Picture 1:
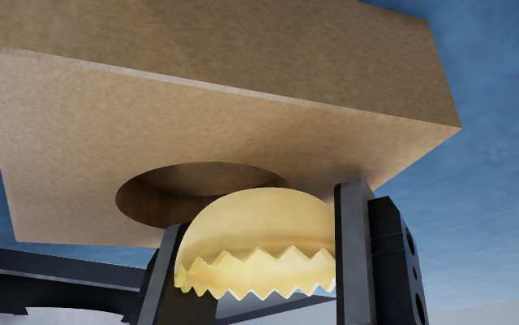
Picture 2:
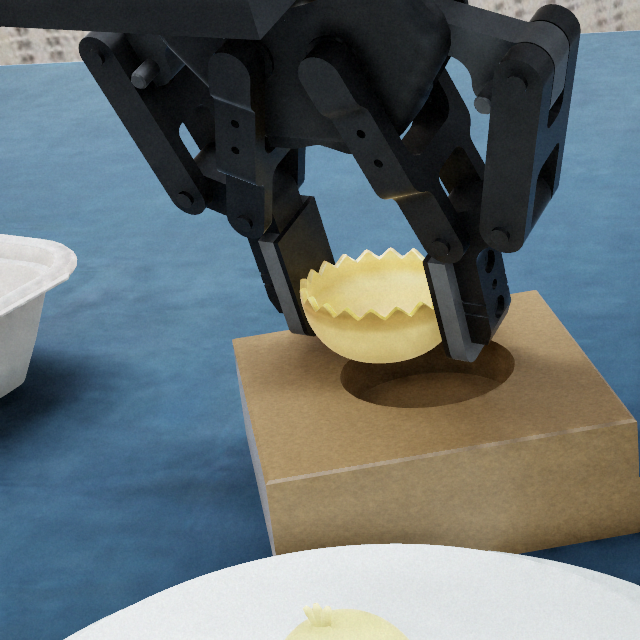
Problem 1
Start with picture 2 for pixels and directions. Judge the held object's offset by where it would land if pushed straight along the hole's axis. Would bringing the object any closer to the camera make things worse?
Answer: No

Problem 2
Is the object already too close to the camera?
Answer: No

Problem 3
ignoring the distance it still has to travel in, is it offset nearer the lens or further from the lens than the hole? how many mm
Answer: further from the lens, 12 mm

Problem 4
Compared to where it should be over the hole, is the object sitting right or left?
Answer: left

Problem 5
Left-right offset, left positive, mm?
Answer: 11 mm
